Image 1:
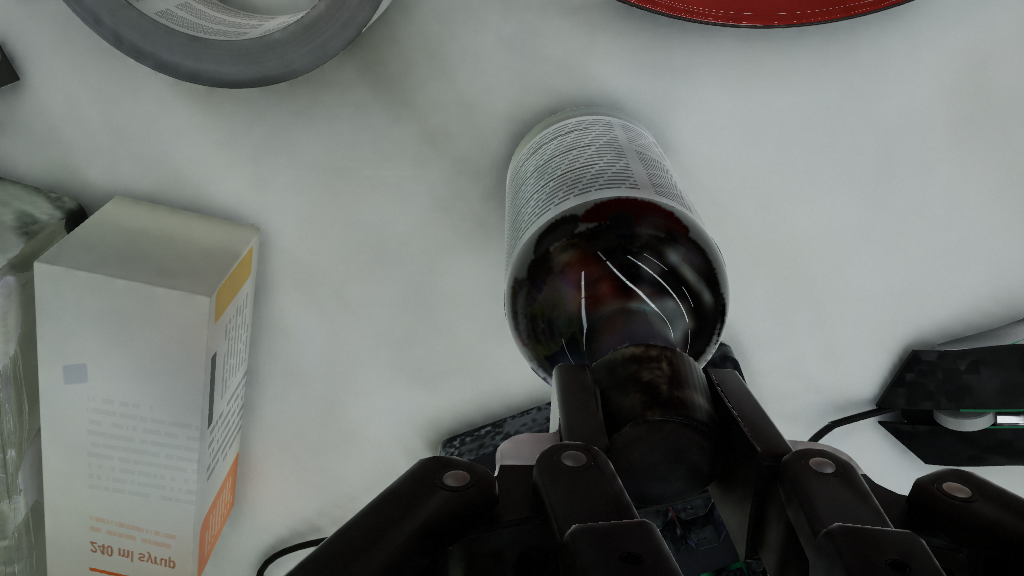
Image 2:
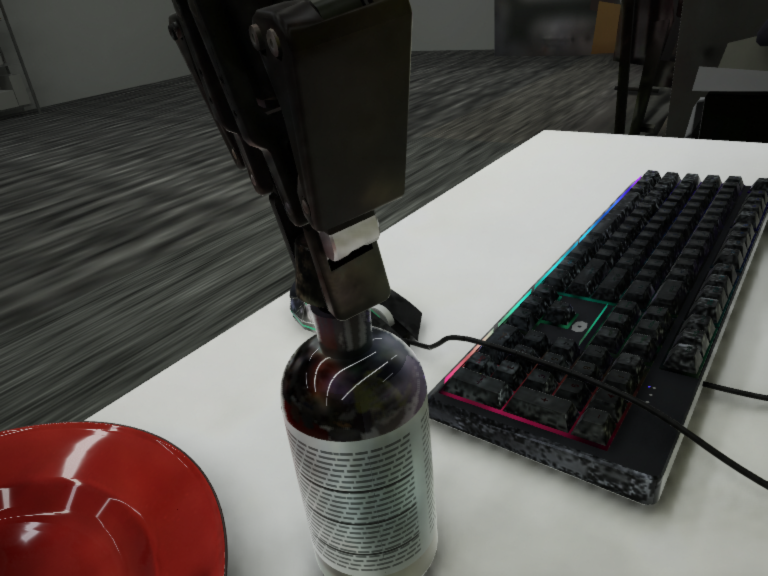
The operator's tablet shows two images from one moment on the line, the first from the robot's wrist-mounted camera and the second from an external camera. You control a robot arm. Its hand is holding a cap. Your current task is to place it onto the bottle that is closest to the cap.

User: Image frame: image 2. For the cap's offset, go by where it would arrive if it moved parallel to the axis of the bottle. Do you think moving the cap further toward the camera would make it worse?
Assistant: Yes

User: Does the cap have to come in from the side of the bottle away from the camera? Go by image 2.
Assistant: No

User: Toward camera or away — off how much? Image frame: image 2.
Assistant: 1 mm toward the camera.

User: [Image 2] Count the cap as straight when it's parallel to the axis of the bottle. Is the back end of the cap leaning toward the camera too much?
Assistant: No

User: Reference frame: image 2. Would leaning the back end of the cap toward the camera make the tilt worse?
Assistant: No

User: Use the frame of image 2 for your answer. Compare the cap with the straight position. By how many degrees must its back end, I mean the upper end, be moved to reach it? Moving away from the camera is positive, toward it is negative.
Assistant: -3°

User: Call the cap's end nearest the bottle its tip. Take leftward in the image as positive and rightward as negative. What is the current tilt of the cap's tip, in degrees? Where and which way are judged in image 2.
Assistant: 8°

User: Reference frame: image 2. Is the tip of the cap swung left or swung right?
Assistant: It's swung left.

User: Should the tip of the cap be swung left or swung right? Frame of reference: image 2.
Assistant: It should be swung right.

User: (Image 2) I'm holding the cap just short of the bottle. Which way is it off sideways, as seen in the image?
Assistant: Left.

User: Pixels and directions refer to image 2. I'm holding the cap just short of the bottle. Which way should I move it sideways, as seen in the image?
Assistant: Right.

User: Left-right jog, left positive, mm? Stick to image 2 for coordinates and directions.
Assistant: -2 mm
